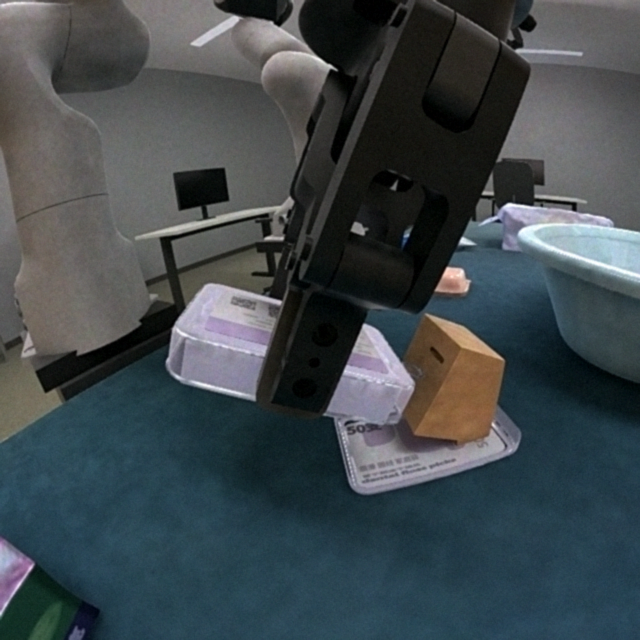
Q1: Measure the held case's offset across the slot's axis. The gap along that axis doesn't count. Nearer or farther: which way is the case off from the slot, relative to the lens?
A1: Farther

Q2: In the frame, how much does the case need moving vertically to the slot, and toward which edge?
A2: 9 mm, toward the top edge
